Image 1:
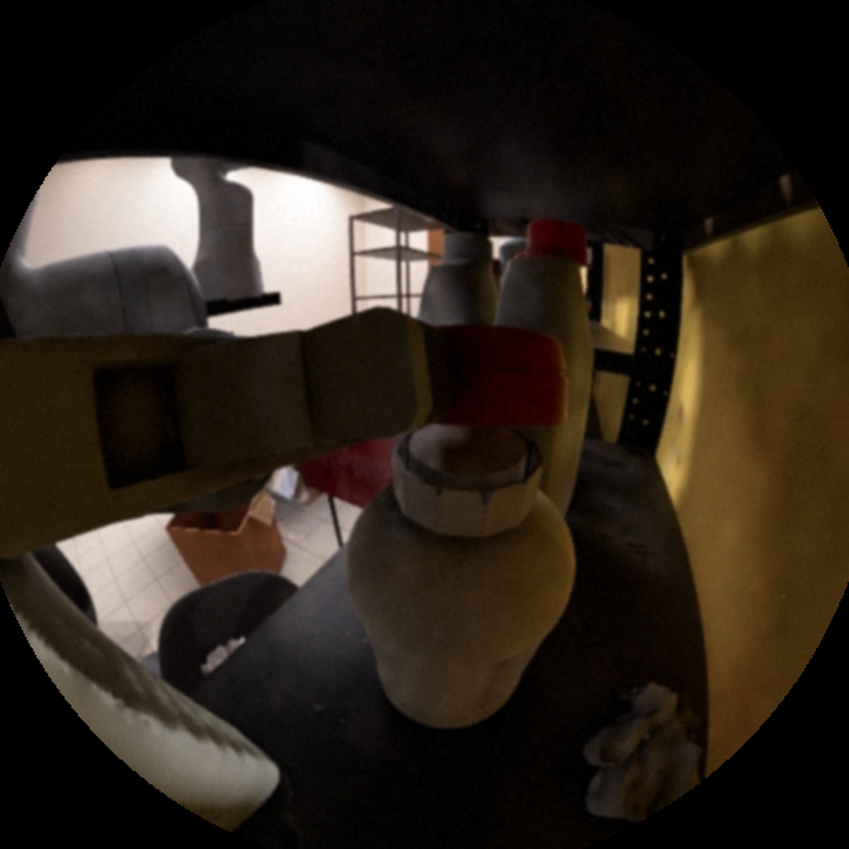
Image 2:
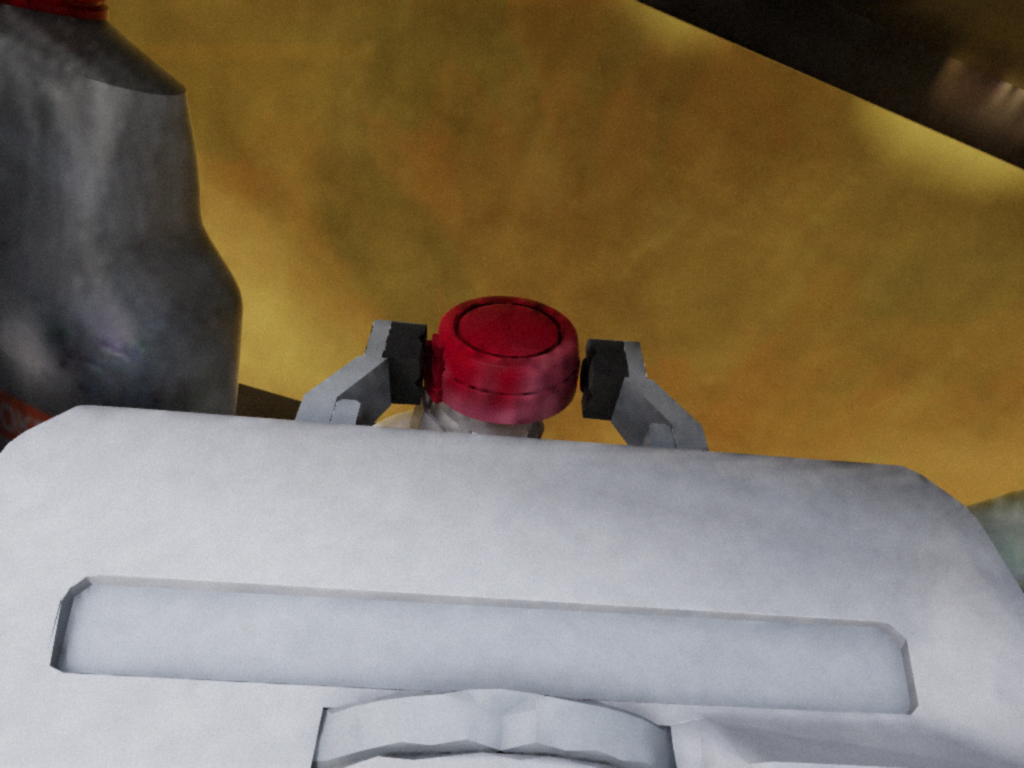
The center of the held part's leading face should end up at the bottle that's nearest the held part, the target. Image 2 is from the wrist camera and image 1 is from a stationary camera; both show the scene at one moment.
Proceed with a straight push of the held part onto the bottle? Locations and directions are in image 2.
No. Tilt the held part's top 13.6 deg right and 6.9 deg away from the camera, pivoting on its lower end. Shift the held part 1.4 mm left and 2.0 mm towards the camera. Then push it straight on.
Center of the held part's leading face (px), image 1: (474, 413)
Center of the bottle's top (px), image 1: (468, 442)
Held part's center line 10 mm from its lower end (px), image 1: (475, 372)
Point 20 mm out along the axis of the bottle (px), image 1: (470, 368)
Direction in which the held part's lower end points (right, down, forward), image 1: [-0.02, 0.99, 0.15]
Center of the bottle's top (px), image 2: (485, 405)
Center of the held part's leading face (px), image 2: (500, 379)
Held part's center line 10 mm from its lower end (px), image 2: (502, 352)
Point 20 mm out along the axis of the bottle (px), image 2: (506, 351)
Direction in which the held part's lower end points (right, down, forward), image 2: [-0.08, 0.81, 0.58]
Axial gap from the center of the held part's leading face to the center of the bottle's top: 9.2 mm
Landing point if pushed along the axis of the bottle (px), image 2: (490, 403)
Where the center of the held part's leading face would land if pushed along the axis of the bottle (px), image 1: (472, 446)
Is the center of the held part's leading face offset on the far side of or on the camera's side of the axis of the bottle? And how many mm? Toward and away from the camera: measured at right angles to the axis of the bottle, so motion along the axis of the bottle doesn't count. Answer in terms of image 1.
2.1 mm to the camera's side
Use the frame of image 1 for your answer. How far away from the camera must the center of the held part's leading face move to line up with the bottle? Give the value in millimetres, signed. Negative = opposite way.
2.1
